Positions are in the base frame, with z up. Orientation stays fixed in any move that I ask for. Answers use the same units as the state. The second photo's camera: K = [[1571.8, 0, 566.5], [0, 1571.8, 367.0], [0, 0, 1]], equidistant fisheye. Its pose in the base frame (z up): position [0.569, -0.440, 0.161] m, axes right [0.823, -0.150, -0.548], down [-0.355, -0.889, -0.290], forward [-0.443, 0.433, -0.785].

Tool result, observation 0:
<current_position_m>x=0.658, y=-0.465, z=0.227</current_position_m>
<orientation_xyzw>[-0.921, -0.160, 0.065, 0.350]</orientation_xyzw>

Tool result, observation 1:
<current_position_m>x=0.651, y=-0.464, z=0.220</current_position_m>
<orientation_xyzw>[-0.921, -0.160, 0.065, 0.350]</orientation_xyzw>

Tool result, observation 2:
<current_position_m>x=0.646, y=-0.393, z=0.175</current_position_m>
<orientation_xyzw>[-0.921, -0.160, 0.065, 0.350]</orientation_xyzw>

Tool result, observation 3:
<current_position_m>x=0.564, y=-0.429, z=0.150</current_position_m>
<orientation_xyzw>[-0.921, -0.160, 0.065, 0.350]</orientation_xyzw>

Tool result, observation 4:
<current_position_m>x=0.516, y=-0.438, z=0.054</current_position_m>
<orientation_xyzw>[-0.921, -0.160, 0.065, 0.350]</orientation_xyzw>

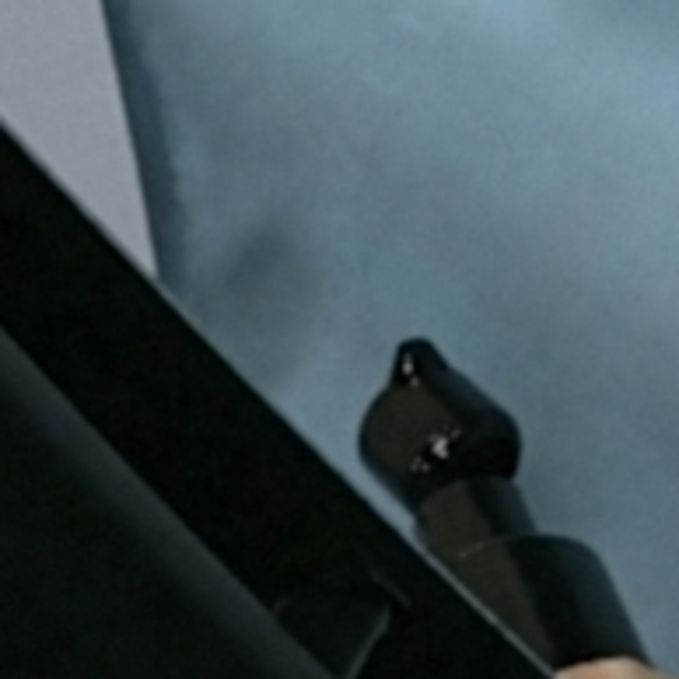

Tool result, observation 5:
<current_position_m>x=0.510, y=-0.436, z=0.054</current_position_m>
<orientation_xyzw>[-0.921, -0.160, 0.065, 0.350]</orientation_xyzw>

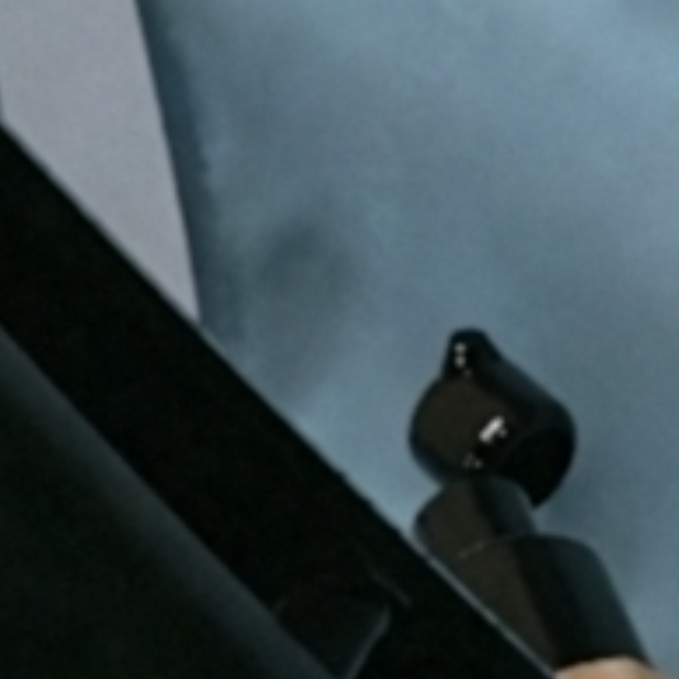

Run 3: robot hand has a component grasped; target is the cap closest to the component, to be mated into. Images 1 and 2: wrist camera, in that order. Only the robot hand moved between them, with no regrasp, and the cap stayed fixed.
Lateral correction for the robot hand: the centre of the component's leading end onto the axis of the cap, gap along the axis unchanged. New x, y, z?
x=0.514, y=-0.433, z=0.043

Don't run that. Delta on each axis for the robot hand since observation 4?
x=-0.006, y=0.002, z=0.000

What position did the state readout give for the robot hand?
x=0.510, y=-0.436, z=0.054
